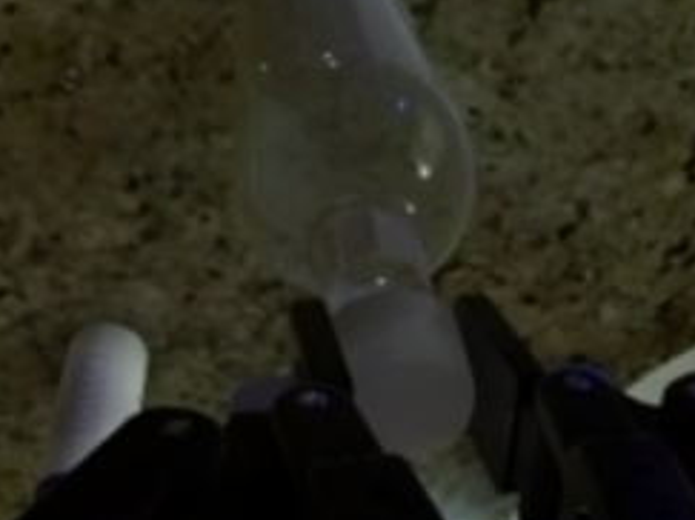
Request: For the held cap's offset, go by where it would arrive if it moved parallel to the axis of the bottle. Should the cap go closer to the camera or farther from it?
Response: Closer
